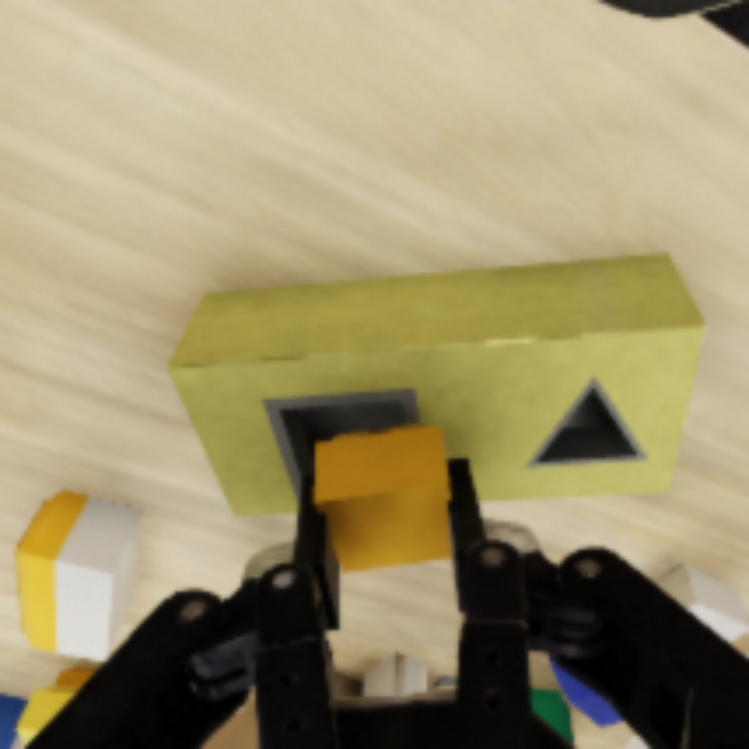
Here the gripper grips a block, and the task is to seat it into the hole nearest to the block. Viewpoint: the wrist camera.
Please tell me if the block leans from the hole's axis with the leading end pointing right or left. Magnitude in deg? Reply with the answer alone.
Left, 7.0 deg

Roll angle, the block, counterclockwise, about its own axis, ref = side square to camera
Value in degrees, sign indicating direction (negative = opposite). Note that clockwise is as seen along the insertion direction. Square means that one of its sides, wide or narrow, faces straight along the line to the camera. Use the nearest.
7.0

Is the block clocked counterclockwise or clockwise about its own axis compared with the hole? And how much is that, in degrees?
Counterclockwise, 1.1 deg

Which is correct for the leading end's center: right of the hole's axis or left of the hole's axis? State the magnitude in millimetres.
Right, 10.0 mm

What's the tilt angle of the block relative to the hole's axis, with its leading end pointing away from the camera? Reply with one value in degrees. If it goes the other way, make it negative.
-5.2
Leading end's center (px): (387, 461)
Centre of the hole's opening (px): (351, 452)
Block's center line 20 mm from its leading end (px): (391, 519)
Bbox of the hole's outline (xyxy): [278, 400, 417, 496]
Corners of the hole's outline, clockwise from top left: (278, 409), (402, 400), (417, 490), (307, 496)
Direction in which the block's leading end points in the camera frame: [-0.09, -0.78, 0.62]
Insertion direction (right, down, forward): [0.02, -0.71, 0.71]
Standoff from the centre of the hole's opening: 2.9 mm
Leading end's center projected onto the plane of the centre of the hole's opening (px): (388, 454)
